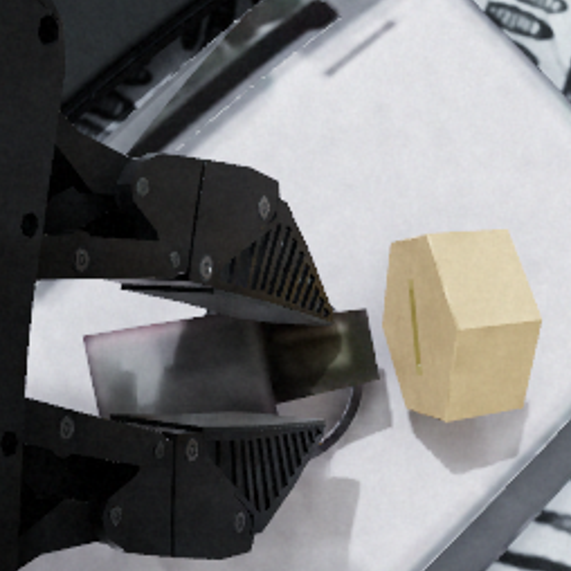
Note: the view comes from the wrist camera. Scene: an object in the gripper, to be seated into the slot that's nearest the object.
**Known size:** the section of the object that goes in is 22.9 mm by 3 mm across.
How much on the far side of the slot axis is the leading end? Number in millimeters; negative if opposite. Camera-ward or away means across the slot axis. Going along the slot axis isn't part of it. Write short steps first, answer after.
Leading end at (373, 343), slot at (414, 327)
Gap along the axis ≈ 12.2 mm
Pushed straight in, it lands at (409, 338)
Its miss has a component of 6.2 px further from the camera
Scale that way ≈ 1.15 px/mm
Offset = 6.2 / 1.15 = 5.4 mm
Final answer: +5.4
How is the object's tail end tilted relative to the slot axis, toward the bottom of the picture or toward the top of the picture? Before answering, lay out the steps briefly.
Leading end at (373, 343)
50 mm back along its center line: (217, 374)
If it were straight, that would be at (212, 363)
The difference has a component of 10.8 px toward the bottom of the picture
At about 3.54 px/mm, that's 10.8 / 3.54 = 3.1 mm
Its tail end leans asin(3.1 / 50) = 4° that way, so its leading end points toward the top of the picture
Final answer: Down
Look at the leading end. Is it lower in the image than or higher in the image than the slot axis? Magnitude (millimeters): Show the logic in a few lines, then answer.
Leading end at (373, 343), slot at (414, 327)
Gap along the axis ≈ 12.2 mm
Pushed straight in, it lands at (409, 338)
Its miss has a component of 10.8 px toward the bottom of the picture
Scale that way ≈ 3.22 px/mm
Offset = 10.8 / 3.22 = 3.4 mm
Final answer: Lower, 3.4 mm
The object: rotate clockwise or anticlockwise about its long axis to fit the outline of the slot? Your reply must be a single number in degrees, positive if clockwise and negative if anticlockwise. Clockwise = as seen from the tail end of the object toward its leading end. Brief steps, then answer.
Across its leading end, its midline runs from (368, 307) to (378, 378)
Matched to the slot, that would run from (368, 307) to (378, 379)
So it's rolled about 2° clockwise
Final answer: -2
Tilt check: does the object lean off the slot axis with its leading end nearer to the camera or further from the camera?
Further
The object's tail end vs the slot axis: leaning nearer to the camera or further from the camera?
Nearer
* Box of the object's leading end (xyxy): [366, 307, 380, 379]
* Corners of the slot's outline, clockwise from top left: (409, 289), (413, 288), (420, 365), (416, 365)
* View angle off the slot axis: 69°
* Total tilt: 8°
